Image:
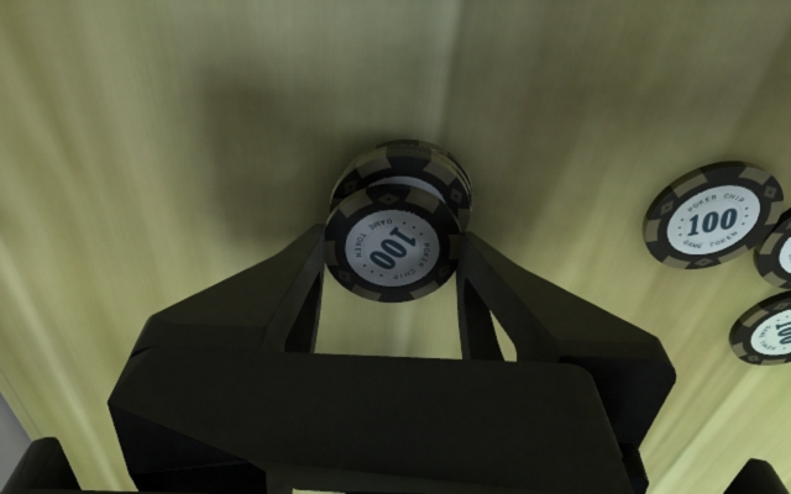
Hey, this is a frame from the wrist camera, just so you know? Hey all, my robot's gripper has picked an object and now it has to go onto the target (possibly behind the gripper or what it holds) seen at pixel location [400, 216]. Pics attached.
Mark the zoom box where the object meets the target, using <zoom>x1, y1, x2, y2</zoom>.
<zoom>230, 120, 530, 420</zoom>
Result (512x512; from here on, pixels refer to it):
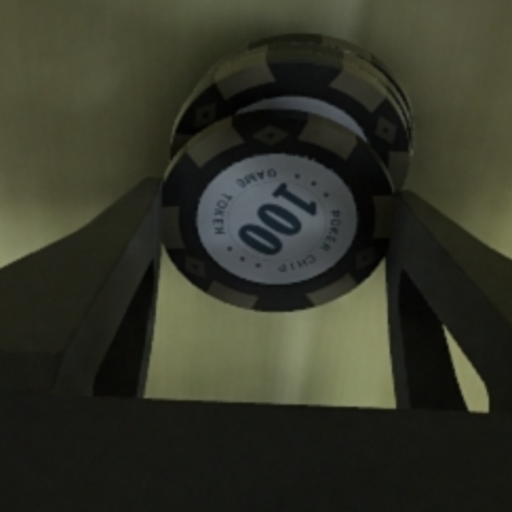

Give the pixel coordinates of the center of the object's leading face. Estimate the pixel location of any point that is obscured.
(276, 211)

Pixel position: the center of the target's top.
(290, 164)

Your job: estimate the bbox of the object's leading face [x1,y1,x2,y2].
[159, 108, 395, 300]

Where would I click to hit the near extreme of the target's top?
(288, 59)

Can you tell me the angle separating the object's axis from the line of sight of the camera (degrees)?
35 deg

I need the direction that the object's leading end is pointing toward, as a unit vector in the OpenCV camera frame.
[-0.01, -0.58, 0.81]

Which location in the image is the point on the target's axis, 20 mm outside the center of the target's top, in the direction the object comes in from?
(292, 244)

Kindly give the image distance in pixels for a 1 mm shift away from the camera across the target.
4.7

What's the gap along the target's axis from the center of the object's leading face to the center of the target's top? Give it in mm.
2.9 mm

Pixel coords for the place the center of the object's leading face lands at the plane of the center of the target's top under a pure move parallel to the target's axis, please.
(276, 200)

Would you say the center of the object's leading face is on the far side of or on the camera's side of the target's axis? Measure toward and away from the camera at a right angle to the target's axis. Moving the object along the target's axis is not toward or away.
Far side

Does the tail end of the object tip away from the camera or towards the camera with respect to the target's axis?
Towards

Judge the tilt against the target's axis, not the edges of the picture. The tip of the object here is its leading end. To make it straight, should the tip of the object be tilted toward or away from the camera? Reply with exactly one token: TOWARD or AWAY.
TOWARD
